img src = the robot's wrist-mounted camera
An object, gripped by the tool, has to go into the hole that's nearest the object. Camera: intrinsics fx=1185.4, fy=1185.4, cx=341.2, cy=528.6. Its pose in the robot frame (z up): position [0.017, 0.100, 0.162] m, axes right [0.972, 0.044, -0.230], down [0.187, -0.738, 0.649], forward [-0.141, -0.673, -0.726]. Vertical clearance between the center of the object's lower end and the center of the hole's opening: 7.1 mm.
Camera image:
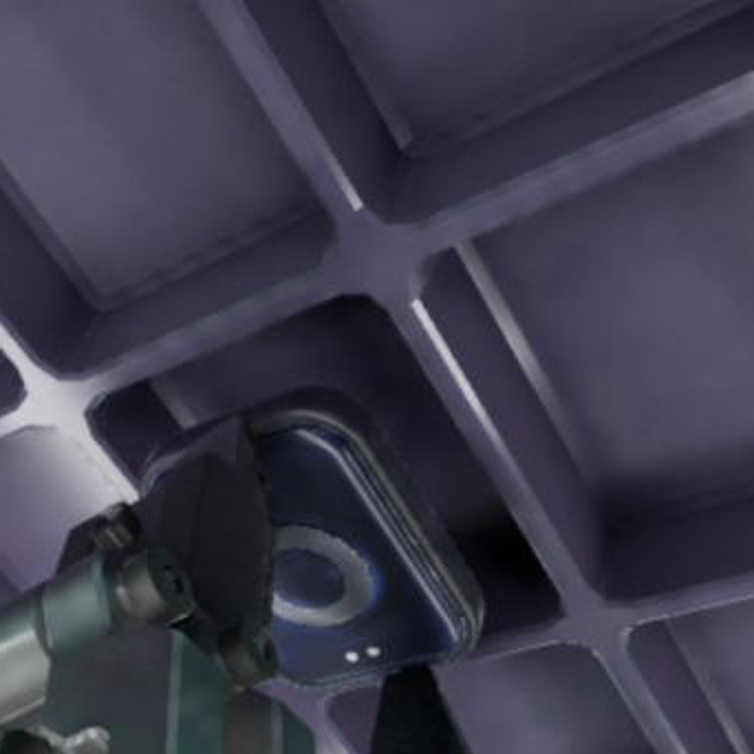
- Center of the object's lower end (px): (320, 533)
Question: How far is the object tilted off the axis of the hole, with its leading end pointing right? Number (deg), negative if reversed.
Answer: -1
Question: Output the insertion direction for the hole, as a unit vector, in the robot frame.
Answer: [0.00, 0.00, -1.00]
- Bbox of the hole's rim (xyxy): [72, 280, 576, 686]
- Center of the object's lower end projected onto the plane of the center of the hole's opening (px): (331, 504)
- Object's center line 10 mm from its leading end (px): (305, 576)
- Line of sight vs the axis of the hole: 43°
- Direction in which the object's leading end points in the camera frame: [0.20, -0.64, 0.74]
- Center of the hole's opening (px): (327, 515)
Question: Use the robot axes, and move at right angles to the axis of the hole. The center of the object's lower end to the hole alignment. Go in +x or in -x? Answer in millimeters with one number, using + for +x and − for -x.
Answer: -1
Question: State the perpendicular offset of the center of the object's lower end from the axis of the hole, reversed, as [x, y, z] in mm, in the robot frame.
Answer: [-0.5, -2.6, 0.0]
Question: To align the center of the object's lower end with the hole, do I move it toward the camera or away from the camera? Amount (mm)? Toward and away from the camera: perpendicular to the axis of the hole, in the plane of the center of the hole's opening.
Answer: Away, 3 mm
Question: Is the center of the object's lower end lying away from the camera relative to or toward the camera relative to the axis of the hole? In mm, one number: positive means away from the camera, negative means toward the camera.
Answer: -3
